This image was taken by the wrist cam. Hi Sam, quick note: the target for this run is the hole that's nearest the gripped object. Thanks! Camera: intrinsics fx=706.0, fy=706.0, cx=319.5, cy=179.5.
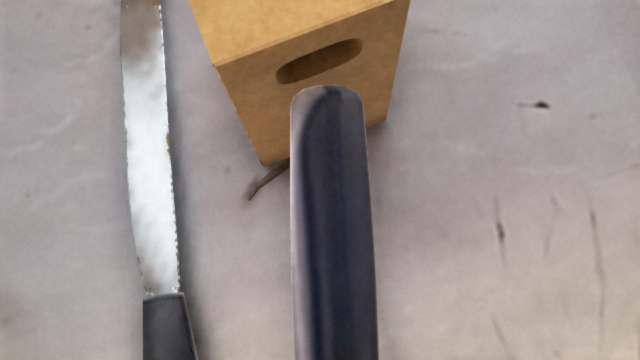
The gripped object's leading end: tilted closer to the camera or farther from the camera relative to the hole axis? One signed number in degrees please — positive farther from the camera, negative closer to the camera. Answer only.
-8
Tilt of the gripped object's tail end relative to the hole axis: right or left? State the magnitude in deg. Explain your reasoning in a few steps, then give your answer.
Leading end at [326, 86]
30 mm back along its center line: [332, 263]
If it were straight, that would be at [393, 250]
The difference has a component of 62.5 px left
At about 6.08 px/mm, that's 62.5 / 6.08 = 10.3 mm
Its tail end leans asin(10.3 / 30) = 20° that way, so its leading end points right
=> 20° left
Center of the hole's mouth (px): [319, 62]
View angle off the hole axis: 69°
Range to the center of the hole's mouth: 12.3 cm
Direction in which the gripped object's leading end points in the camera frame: [-0.04, -1.00, 0.05]
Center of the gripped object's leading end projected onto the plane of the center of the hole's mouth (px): [316, 62]
